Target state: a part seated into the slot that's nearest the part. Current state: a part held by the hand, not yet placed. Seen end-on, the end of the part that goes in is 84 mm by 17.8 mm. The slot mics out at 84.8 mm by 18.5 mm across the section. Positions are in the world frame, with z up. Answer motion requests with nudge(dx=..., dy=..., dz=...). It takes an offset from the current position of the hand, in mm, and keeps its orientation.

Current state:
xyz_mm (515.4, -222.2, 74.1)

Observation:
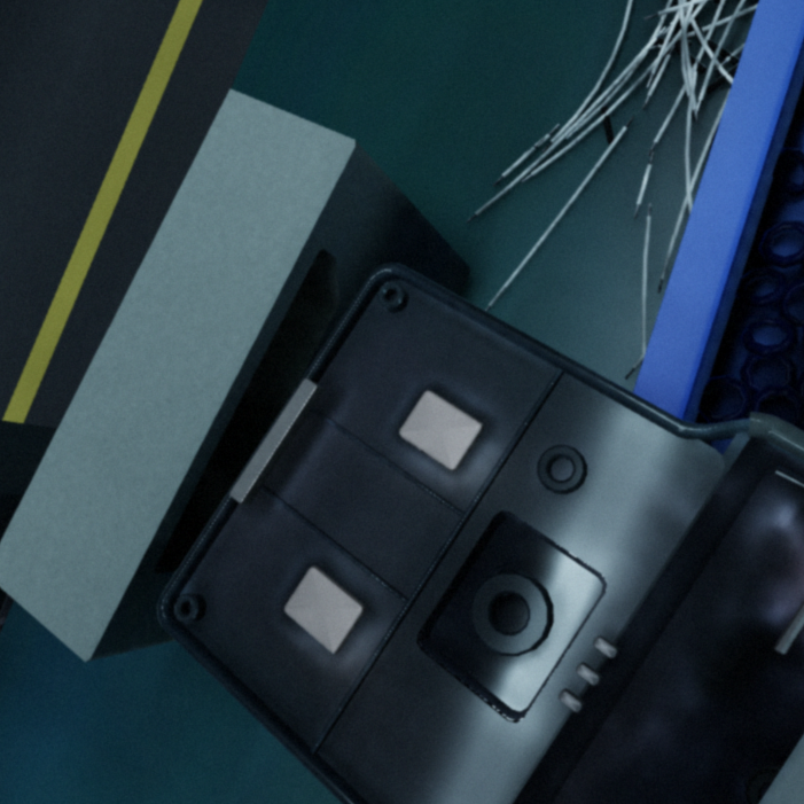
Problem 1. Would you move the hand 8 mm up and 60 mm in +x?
nudge(dx=60.0, dy=0.0, dz=8.0)
